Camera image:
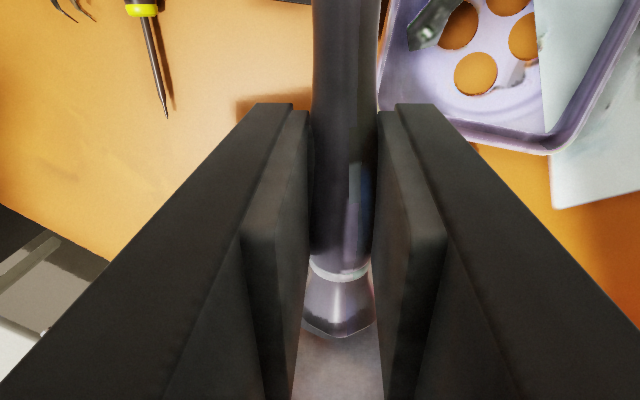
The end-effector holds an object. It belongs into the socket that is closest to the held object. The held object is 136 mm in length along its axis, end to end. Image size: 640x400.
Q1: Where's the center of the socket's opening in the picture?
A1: (330, 307)
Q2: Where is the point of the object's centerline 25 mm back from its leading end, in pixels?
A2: (340, 220)
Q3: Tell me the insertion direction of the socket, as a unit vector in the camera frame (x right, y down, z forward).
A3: [0.00, 0.88, 0.47]
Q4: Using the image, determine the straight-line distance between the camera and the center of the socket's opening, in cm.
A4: 9.3 cm
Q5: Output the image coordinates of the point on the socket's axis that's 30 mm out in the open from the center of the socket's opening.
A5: (332, 204)
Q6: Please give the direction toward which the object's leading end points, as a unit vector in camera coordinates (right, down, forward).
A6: [0.01, 0.85, 0.53]
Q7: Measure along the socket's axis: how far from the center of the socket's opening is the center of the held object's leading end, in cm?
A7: 0.5 cm
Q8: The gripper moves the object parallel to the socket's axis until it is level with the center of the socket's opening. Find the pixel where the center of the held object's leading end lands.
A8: (338, 325)
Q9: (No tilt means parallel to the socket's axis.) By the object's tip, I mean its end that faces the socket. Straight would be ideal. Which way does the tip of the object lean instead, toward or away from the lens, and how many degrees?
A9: Away from the lens, 4°
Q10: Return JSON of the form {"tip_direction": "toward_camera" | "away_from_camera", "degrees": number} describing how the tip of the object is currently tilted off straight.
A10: {"tip_direction": "away_from_camera", "degrees": 4}
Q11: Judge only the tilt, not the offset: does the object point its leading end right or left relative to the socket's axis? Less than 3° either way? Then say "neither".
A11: neither
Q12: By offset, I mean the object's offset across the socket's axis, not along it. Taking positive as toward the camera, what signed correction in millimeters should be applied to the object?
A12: -6 mm
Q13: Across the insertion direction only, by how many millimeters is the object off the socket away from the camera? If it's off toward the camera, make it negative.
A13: -6 mm
